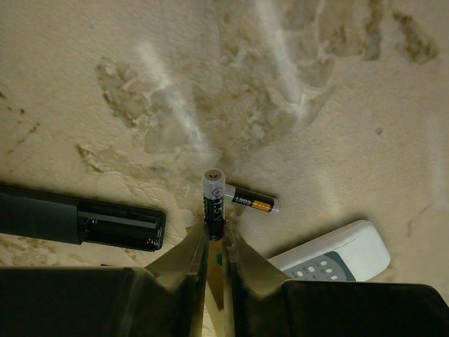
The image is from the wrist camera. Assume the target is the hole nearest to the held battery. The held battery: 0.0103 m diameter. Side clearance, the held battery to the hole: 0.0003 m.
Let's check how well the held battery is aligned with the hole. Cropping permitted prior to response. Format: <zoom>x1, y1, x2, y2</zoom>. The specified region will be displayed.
<zoom>130, 170, 260, 300</zoom>
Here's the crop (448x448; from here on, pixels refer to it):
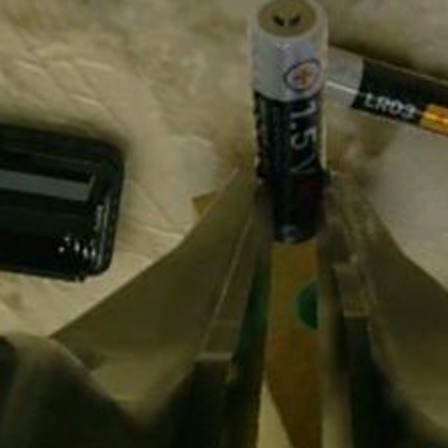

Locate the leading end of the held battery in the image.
(291, 219)

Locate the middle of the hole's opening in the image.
(327, 305)

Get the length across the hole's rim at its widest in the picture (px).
63

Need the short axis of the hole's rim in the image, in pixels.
51

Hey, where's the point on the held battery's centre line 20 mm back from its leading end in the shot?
(289, 135)

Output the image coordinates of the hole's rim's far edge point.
(327, 280)

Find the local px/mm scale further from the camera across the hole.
4.7

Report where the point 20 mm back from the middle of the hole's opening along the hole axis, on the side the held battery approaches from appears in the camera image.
(329, 222)

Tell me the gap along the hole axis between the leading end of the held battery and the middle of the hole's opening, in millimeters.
23.0

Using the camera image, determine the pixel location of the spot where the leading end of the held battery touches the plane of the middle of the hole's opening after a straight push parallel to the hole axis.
(292, 315)

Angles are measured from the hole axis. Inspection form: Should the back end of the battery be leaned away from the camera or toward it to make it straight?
The back end should be leaned 9° away from the camera.

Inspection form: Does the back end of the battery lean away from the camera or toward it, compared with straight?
The back end leans 9° toward the camera.

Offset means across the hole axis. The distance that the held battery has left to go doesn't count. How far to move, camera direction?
2.3 mm away from the camera.

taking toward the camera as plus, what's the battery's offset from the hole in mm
+2.3 mm

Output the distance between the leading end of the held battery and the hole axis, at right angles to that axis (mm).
6.5
